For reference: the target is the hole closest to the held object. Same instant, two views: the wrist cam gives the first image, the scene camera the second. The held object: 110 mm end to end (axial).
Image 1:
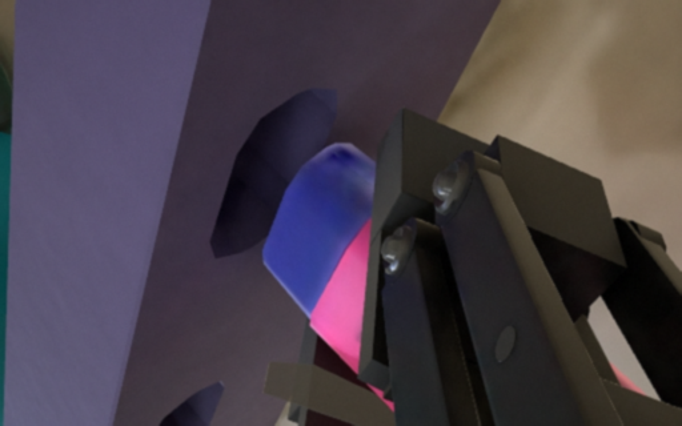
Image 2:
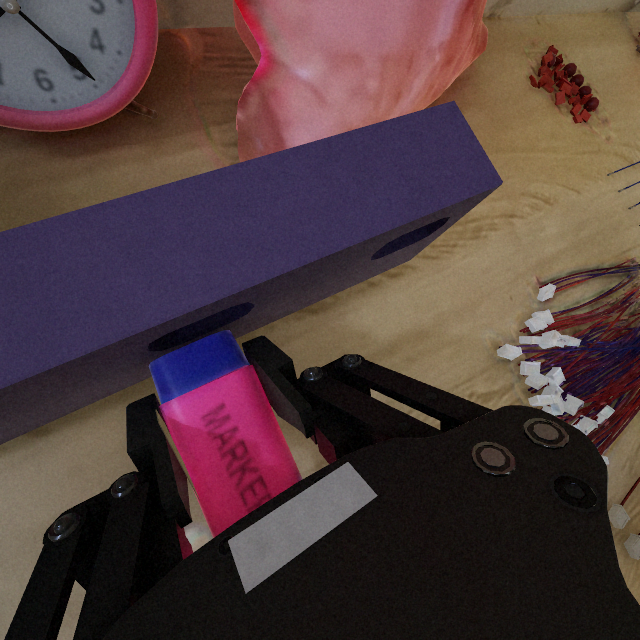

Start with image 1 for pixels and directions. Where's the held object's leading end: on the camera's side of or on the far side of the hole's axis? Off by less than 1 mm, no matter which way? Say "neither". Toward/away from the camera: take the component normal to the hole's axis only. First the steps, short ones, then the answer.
Image 1: leading end at (305,205), hole at (273,178)
Image 2: leading end at (191,348), hole at (203,327)
Let g be the gap along the axis, d the offset away from image 1's camera, and s the offset downward in image 1
s ≈ -0.4 mm
In image 1 it looks 5.8 mm out along the axis: 0.91 g + 0.42 d = 5.8
In image 2 it looks -5.3 mm across the axis (right is positive): -0.72 d - 0.69 s = -5.3
Solving: g = 2.8 mm, d = 7.7 mm
Final answer: Far side
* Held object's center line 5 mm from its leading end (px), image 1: (330,229)
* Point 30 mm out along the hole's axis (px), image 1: (441,343)
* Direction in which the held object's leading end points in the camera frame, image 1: [-0.68, -0.66, 0.32]
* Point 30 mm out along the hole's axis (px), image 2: (251,430)
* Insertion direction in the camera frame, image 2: [-0.45, -0.89, 0.10]
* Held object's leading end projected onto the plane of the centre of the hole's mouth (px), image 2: (187,339)
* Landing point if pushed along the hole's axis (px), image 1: (292,192)

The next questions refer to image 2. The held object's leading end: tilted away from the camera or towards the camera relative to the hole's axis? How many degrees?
0 deg
